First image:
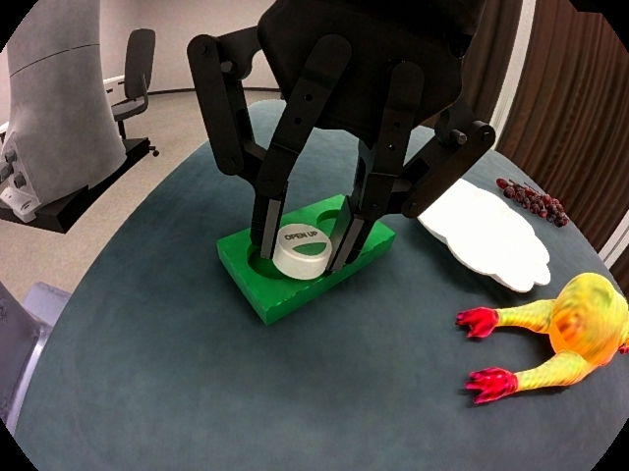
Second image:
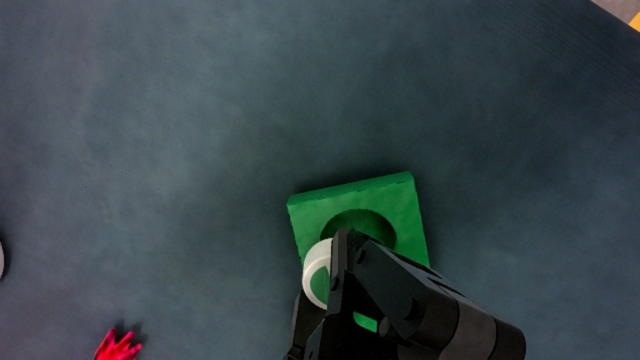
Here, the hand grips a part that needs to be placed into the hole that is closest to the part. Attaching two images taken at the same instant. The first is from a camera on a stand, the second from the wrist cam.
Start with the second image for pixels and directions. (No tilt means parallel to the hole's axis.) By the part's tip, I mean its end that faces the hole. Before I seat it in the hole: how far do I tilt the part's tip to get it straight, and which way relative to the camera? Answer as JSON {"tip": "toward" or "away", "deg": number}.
{"tip": "away", "deg": 8}
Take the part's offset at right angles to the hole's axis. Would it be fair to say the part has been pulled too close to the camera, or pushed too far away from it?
pushed
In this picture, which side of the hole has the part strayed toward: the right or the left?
It has strayed toward the left.
